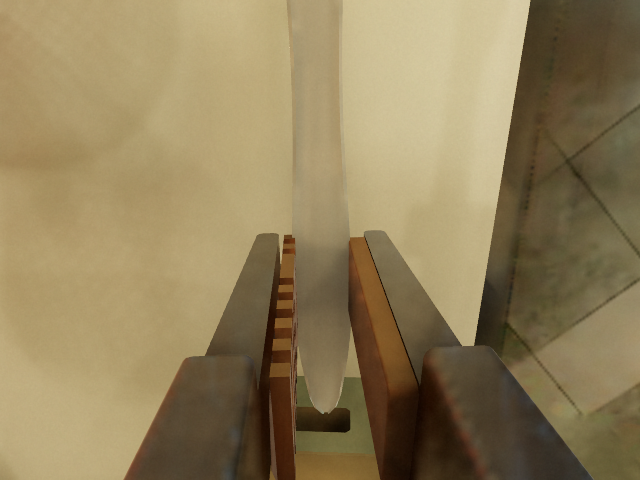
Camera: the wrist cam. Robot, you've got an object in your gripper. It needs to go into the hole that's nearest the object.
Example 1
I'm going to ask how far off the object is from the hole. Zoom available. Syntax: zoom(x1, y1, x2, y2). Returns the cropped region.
zoom(230, 240, 470, 480)
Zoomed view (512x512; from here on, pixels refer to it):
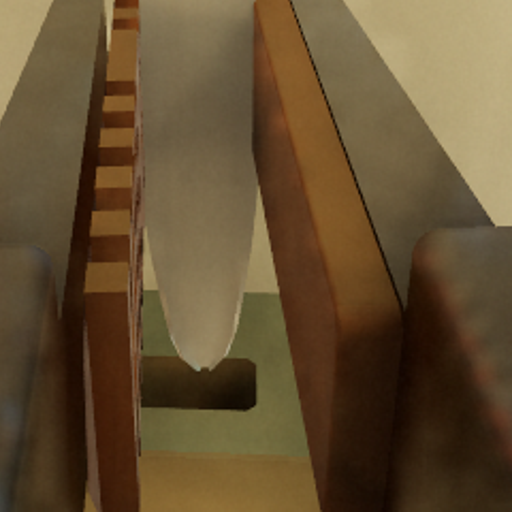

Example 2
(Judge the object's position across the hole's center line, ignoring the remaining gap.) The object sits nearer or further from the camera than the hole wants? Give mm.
Nearer, 5 mm.

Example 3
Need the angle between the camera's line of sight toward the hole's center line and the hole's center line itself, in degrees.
43 degrees

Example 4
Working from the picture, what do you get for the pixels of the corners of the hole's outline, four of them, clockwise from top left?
(123, 354), (256, 358), (256, 411), (114, 406)

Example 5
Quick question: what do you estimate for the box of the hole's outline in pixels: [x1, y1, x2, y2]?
[114, 354, 256, 411]

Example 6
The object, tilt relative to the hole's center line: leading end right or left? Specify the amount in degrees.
0 degrees

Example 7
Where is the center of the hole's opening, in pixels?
(187, 381)

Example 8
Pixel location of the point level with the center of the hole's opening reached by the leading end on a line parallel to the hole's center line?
(205, 416)

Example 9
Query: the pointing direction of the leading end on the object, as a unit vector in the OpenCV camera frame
[0.03, 0.95, 0.30]

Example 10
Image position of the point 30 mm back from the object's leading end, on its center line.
(195, 79)

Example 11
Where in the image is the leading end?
(203, 361)

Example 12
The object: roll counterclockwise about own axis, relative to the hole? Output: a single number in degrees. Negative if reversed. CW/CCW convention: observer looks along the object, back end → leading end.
8

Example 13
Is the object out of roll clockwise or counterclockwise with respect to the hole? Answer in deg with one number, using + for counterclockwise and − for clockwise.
8

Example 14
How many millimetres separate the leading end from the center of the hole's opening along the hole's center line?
7 mm

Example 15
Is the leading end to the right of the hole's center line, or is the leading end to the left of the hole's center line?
right

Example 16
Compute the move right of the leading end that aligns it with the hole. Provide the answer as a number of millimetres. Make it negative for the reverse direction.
-2

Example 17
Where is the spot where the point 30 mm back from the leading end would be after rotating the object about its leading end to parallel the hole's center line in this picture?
(195, 92)
